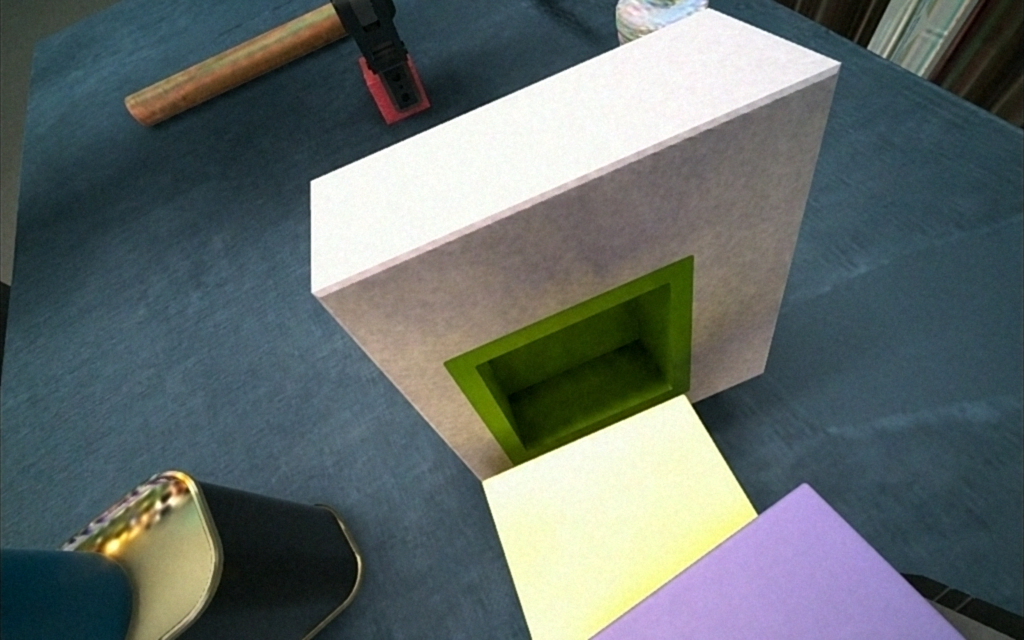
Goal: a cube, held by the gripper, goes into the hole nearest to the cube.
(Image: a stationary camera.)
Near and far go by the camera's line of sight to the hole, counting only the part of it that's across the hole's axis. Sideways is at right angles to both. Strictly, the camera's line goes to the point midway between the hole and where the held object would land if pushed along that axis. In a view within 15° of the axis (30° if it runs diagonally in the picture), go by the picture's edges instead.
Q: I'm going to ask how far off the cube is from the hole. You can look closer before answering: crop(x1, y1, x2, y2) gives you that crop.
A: crop(400, 120, 910, 630)
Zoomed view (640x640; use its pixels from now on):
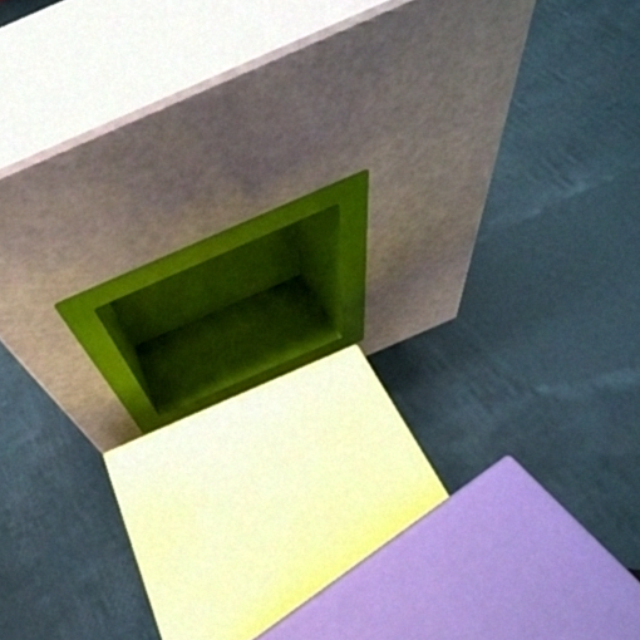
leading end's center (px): (366, 575)
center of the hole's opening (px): (236, 325)
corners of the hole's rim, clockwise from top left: (93, 309), (339, 202), (342, 337), (159, 416)
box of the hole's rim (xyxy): [93, 202, 342, 416]
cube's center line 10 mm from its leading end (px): (409, 633)
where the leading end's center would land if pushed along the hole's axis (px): (236, 325)
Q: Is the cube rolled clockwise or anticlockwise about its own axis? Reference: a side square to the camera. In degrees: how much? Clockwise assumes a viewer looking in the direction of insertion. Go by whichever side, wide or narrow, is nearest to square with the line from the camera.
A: 7° clockwise
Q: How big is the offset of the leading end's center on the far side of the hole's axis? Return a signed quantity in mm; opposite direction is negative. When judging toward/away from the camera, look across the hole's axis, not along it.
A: 0
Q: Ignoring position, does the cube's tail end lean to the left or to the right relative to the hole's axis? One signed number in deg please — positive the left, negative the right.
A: -10
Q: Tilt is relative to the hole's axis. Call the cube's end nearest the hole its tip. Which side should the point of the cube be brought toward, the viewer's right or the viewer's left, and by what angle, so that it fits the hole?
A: The viewer's right, 10°
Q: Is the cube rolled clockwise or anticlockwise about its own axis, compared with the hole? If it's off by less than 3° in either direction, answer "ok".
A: ok
